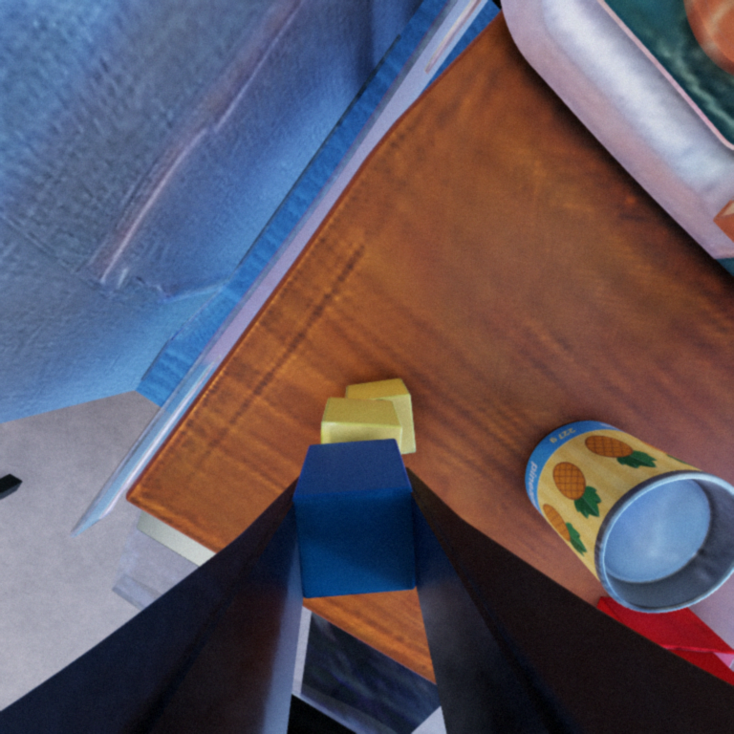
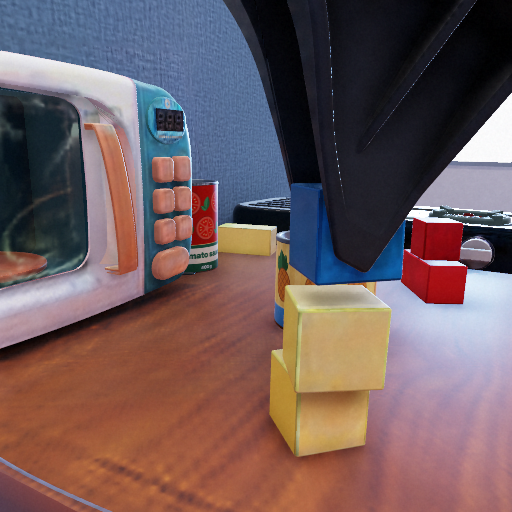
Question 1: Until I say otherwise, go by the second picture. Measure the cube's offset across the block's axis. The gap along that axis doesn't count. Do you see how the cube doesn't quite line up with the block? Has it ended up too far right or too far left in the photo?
It's ended up too far right.

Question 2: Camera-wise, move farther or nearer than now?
Farther
